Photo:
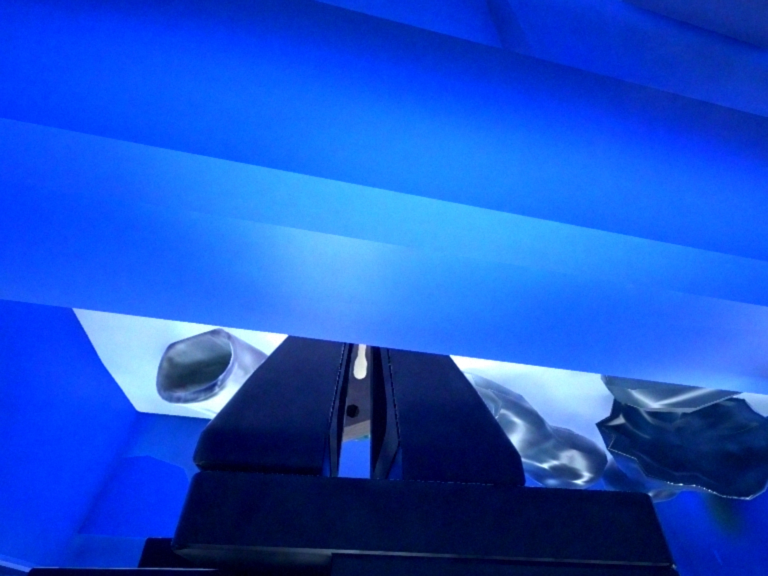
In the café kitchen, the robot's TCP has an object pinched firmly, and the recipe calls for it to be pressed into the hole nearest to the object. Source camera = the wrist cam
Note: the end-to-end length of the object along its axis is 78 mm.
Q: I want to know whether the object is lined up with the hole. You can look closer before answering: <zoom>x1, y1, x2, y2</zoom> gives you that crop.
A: <zoom>300, 310, 420, 430</zoom>
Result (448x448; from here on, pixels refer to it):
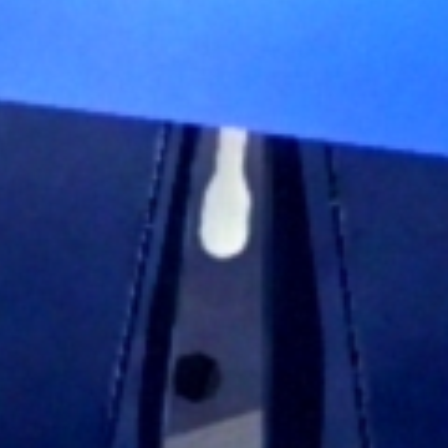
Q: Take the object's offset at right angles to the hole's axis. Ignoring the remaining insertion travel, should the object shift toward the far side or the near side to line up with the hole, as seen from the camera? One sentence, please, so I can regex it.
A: It should shift toward the near side.
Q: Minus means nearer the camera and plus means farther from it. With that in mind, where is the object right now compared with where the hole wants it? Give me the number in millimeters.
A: +7 mm
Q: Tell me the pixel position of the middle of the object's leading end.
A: [222, 250]
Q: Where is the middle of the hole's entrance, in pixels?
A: [196, 377]
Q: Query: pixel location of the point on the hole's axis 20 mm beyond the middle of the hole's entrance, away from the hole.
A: [224, 298]
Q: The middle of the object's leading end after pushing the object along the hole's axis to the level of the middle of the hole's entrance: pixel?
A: [201, 312]
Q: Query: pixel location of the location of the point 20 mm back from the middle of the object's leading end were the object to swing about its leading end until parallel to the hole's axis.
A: [254, 155]
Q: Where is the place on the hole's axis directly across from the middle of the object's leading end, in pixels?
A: [217, 318]
